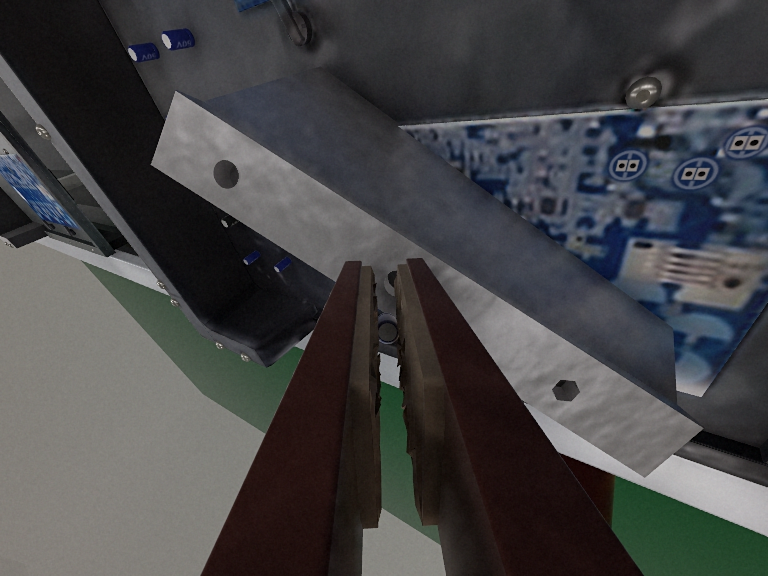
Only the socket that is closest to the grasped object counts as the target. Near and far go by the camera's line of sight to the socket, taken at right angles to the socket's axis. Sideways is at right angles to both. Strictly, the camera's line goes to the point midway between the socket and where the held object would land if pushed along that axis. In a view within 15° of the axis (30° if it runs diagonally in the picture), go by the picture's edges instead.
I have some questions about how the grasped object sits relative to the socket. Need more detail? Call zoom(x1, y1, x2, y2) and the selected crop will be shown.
zoom(300, 210, 460, 370)
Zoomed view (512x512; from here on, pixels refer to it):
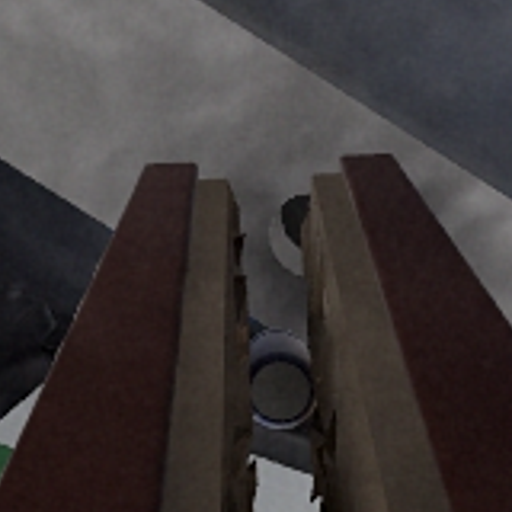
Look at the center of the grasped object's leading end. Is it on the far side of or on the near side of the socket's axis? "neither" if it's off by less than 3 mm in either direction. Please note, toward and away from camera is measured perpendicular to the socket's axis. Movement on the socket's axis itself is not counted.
far side
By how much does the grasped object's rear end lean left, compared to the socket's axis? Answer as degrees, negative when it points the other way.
-5
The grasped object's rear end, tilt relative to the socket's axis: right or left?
right
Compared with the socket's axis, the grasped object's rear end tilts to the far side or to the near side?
near side
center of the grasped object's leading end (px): (276, 361)
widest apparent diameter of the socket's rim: 87 px
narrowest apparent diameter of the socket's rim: 83 px
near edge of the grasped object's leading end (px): (288, 329)
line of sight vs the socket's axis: 15 degrees
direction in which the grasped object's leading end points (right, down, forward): [-0.02, -0.06, 1.00]
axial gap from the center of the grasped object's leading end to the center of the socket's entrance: 5.9 mm
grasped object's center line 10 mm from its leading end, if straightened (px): (254, 417)
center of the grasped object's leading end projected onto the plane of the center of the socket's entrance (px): (286, 334)
